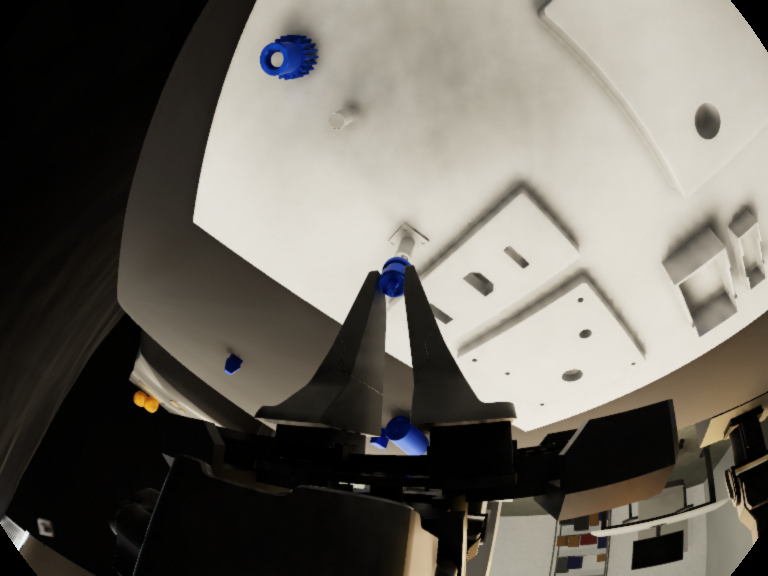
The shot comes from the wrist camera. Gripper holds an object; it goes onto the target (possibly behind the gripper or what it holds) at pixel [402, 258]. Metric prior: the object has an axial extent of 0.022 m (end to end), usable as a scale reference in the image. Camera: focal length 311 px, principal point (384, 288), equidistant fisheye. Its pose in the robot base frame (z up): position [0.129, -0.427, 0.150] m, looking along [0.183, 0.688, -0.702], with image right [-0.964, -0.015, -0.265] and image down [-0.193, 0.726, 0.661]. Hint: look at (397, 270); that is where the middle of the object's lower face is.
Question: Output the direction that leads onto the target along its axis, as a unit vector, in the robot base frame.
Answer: [0.00, 0.00, -1.00]
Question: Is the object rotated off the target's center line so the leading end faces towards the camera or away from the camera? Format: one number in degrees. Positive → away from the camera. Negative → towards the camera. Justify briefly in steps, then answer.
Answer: Leading end at (397, 270)
20 mm back along its center line: (391, 289)
If it were straight, that would be at (387, 299)
The difference has a component of 8.9 px towards the camera
At about 1.62 px/mm, that's 8.9 / 1.62 = 5.5 mm
Its back end leans asin(5.5 / 20) = 16° that way, so its leading end points away from the camera
Answer: 16
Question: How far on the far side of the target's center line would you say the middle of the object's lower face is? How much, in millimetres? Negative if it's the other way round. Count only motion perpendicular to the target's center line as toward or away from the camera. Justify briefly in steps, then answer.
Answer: Leading end at (397, 270), target at (402, 258)
Gap along the axis ≈ 14.4 mm
Pushed straight on, it lands at (404, 253)
Its miss has a component of 5.7 px towards the camera
Scale that way ≈ 1.51 px/mm
Offset = 5.7 / 1.51 = 3.8 mm
Answer: -3.8
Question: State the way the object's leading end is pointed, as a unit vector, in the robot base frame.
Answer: [0.07, 0.27, -0.96]
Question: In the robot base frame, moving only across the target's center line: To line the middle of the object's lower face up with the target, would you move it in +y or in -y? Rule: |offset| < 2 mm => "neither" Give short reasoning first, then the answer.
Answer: Move right ≈ -0.2 mm, along [-0.97, 0.23, 0.00]
Move away from the camera ≈ 3.8 mm, along [0.23, 0.97, 0.00]
y: -0.2 × 0.23 + 3.8 × 0.97 = 3.6 mm
Answer: +y
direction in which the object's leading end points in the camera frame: [0.18, -0.46, 0.87]
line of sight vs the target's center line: 39°
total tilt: 16°
